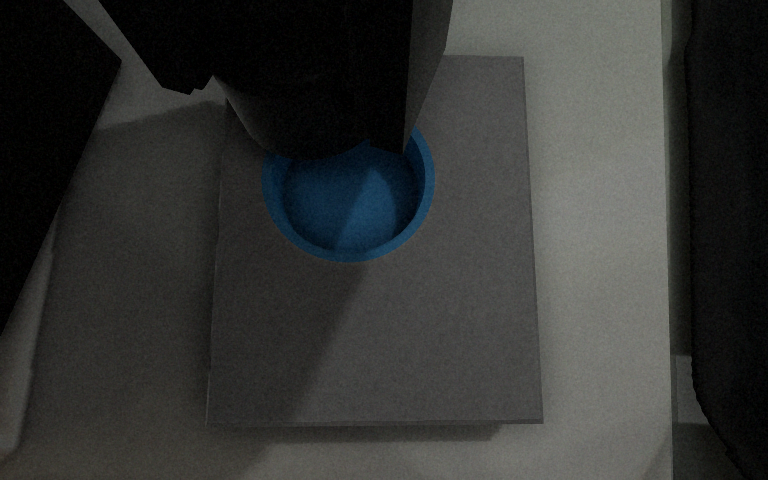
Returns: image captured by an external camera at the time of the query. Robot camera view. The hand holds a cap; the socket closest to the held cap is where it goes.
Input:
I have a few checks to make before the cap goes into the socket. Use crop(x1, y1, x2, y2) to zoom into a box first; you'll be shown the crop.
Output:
crop(160, 0, 630, 470)
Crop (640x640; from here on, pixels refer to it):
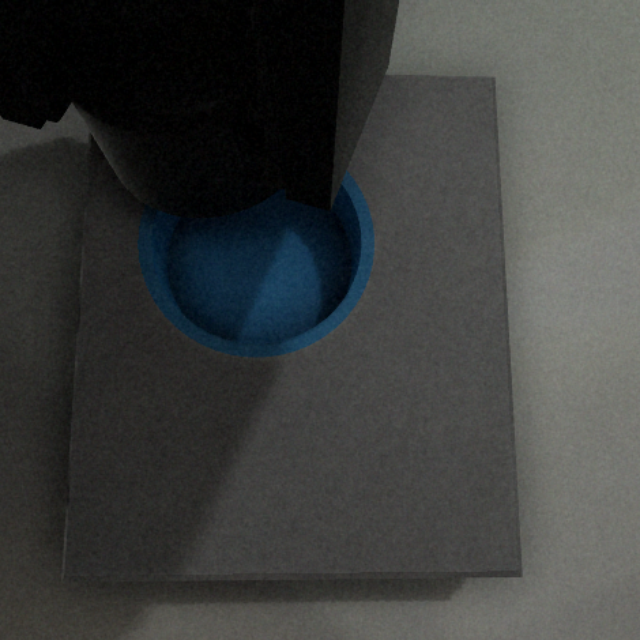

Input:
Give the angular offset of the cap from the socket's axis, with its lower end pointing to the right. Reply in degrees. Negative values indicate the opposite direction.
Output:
3.1

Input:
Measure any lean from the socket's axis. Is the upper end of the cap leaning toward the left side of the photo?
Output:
Yes

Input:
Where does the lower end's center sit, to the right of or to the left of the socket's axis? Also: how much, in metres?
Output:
0.004 m left

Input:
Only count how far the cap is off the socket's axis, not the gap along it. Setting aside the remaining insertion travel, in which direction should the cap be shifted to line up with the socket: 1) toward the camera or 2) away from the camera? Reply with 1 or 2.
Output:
1

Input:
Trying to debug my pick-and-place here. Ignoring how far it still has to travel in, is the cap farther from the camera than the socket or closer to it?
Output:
Farther

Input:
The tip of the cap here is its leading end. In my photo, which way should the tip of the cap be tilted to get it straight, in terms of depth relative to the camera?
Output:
Away from the camera
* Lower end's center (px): (209, 130)
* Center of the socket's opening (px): (257, 240)
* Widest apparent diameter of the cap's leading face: 204 px
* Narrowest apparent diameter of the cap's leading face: 166 px
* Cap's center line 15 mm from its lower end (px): (188, 61)
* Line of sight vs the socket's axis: 17.6°
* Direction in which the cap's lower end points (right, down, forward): [0.05, 0.33, 0.94]
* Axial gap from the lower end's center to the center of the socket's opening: 0.007 m
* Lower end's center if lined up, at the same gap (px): (255, 226)
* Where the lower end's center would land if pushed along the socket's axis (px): (214, 150)
